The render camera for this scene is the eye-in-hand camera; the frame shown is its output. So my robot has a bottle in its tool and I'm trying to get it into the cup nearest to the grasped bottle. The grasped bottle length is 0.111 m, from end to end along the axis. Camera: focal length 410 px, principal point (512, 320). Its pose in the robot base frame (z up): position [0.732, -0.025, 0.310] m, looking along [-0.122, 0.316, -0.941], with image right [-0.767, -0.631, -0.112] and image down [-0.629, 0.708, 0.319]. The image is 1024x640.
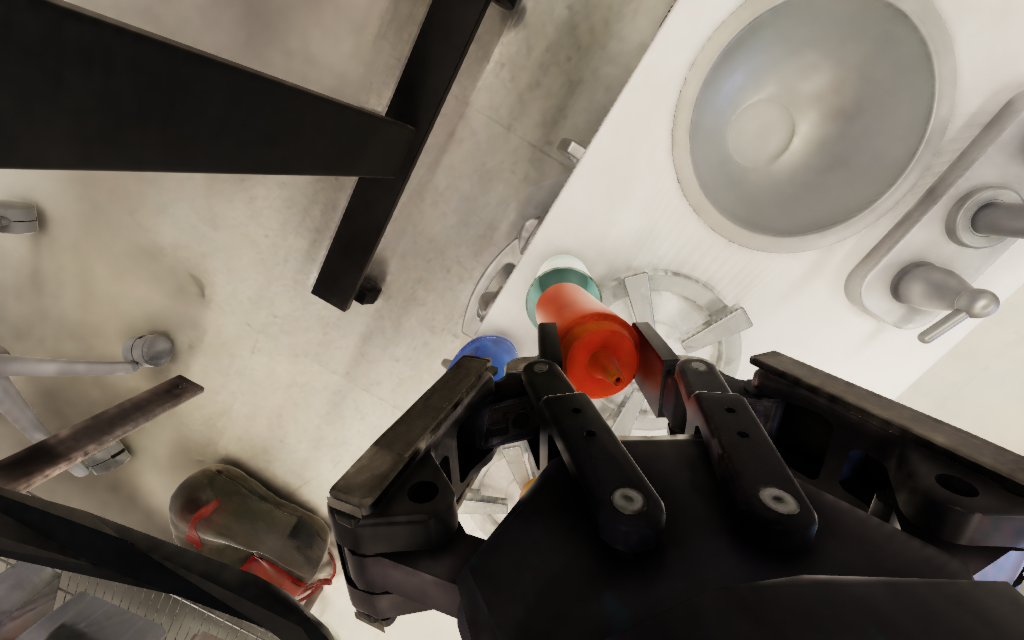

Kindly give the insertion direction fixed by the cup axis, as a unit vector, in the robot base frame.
[0.00, 0.00, -1.00]

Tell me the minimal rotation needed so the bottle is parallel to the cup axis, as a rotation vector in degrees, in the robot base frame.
[-9, 3, 0]

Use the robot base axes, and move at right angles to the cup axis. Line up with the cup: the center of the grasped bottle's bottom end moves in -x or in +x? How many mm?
+x, 0.5 mm

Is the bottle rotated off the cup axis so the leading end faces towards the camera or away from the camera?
away

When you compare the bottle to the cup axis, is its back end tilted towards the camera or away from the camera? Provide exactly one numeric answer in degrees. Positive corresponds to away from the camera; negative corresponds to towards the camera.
-5

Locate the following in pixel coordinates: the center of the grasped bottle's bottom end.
(564, 311)

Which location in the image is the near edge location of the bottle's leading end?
(563, 282)

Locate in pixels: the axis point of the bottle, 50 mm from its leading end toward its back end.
(580, 333)

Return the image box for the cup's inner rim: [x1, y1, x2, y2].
[527, 268, 600, 338]

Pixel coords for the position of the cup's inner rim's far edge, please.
(564, 338)

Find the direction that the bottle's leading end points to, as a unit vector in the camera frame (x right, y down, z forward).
[-0.03, -0.23, 0.97]

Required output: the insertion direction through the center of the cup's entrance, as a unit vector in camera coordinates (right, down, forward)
[0.11, -0.32, 0.94]

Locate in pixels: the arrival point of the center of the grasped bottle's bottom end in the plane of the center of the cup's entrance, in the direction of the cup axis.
(564, 305)
